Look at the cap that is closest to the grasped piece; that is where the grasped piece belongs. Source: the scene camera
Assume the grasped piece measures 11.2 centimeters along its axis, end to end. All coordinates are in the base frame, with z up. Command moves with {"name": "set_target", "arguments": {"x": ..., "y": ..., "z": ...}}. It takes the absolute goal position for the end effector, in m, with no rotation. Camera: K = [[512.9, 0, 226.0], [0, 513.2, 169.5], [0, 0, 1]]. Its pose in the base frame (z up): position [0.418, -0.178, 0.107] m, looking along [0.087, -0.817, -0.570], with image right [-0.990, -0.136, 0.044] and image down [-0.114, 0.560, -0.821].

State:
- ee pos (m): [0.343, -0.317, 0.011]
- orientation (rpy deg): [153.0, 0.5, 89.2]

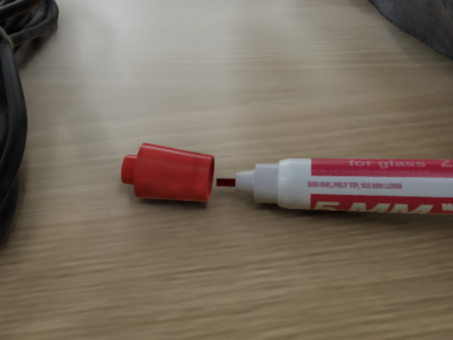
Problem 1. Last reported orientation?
[153.0, 0.5, 89.2]

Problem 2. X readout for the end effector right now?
0.343 m

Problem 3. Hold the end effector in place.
{"name": "set_target", "arguments": {"x": 0.343, "y": -0.317, "z": 0.011}}
